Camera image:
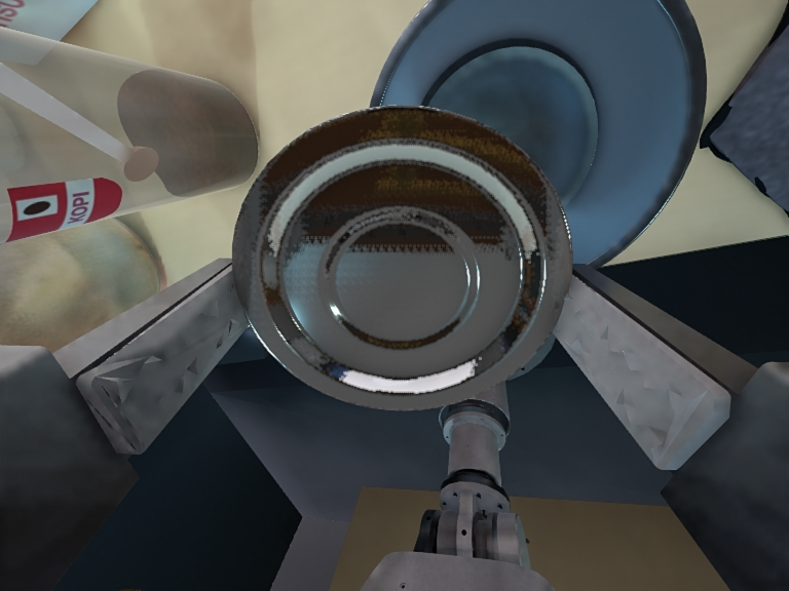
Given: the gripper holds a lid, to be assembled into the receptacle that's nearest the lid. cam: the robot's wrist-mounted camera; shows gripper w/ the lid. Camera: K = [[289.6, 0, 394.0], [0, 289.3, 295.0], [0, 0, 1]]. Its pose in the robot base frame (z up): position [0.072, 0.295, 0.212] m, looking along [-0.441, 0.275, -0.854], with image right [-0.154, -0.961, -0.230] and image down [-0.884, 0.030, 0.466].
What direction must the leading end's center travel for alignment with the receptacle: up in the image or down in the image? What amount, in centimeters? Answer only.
Up, 2.72 cm
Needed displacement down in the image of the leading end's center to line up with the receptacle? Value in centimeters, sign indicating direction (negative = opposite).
-2.72
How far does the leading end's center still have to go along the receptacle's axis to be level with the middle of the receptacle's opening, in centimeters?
Can't tell exactly when looking along the axis: roughly 0.80 to 1.90 cm. A look from the side would settle it.
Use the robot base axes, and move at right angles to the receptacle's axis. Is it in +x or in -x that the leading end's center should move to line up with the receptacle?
+x
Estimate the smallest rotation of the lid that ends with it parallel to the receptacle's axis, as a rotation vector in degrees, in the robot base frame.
[-11, 3, 0]
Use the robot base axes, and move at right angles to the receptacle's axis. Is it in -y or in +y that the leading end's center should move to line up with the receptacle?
-y
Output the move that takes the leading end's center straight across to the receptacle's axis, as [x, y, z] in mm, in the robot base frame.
[23.3, -26.3, 0.0]
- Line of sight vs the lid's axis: 28 deg
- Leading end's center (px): (399, 285)
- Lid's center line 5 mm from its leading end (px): (399, 295)
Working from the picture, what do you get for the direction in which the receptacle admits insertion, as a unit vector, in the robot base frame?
[0.00, 0.00, -1.00]
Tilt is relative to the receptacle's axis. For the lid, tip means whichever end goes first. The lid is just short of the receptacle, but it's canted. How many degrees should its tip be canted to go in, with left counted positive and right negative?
-12°
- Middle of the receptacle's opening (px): (509, 162)
